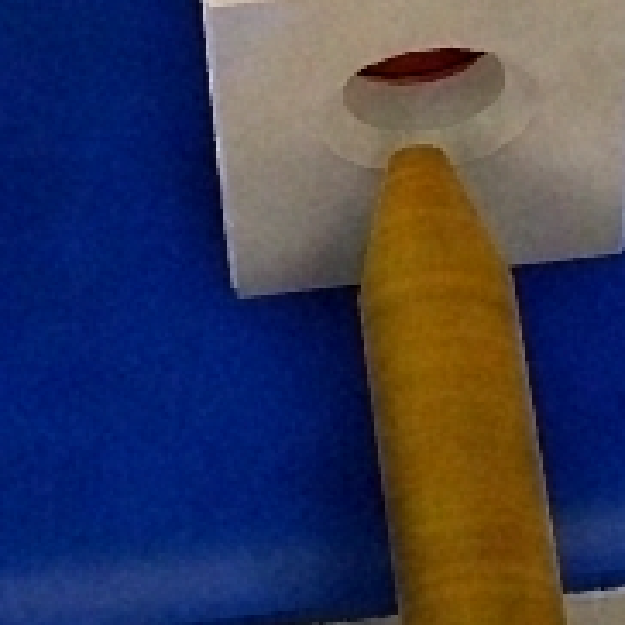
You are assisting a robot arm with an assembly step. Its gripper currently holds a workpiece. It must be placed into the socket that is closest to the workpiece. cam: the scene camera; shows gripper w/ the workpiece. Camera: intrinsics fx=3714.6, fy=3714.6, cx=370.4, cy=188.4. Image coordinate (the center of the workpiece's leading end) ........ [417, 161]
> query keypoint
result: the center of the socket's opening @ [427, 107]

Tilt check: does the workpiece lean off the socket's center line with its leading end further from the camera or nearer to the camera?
Further

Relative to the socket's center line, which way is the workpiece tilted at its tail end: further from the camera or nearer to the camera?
Nearer

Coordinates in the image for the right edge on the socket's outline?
[525, 92]

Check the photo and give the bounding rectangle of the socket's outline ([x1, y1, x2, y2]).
[333, 54, 522, 158]

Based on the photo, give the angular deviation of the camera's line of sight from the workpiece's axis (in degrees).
56.9

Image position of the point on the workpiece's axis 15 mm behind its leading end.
[452, 410]

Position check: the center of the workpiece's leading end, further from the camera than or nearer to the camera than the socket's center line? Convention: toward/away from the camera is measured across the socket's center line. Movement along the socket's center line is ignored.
Further

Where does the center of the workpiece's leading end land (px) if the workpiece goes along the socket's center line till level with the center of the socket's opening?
[413, 138]

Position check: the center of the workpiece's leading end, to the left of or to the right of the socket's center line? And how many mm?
1.0 mm left

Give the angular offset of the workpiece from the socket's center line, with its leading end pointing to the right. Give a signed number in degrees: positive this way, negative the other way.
0.4
